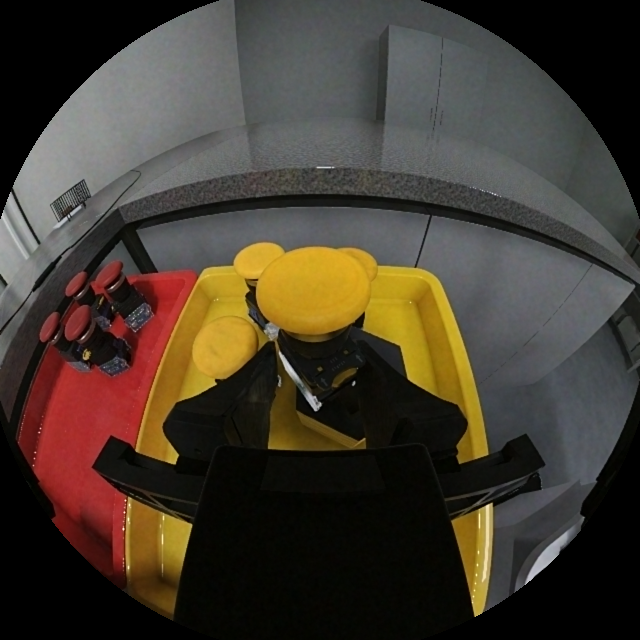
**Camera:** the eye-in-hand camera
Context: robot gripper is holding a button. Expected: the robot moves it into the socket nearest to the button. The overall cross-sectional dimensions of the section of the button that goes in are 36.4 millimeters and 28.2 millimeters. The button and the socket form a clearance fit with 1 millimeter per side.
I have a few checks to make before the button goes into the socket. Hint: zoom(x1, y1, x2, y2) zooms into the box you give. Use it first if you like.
zoom(220, 210, 440, 430)
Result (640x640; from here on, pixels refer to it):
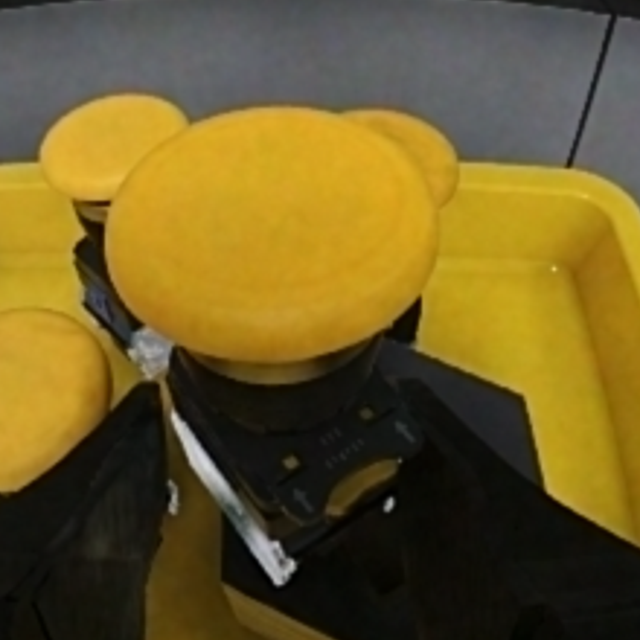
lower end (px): (291, 484)
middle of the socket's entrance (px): (388, 483)
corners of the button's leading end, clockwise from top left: (189, 462), (302, 393), (397, 505), (278, 587)
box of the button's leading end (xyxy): [189, 393, 397, 587]
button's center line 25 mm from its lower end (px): (286, 422)
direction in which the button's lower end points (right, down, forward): [0.03, 0.62, 0.79]
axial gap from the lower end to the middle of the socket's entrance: 4 mm
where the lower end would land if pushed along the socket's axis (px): (291, 492)
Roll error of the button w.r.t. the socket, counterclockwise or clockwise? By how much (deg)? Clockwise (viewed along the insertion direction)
3° counterclockwise
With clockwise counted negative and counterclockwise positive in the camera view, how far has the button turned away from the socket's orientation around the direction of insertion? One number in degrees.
+3°
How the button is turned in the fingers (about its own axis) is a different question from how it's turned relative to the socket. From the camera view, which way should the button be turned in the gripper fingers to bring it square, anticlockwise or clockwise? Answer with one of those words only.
clockwise
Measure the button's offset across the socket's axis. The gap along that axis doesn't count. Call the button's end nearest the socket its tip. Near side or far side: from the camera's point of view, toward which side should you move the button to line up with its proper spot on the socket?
Far side
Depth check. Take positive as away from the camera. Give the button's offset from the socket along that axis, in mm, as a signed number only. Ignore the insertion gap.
-4
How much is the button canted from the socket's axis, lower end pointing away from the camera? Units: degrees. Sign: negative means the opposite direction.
0
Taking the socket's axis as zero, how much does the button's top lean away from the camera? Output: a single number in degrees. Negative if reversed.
0
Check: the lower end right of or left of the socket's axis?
left
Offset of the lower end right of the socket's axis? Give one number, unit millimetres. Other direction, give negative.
-19
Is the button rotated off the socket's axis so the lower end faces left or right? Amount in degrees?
1° right
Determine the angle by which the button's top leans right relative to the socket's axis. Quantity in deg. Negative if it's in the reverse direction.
-1
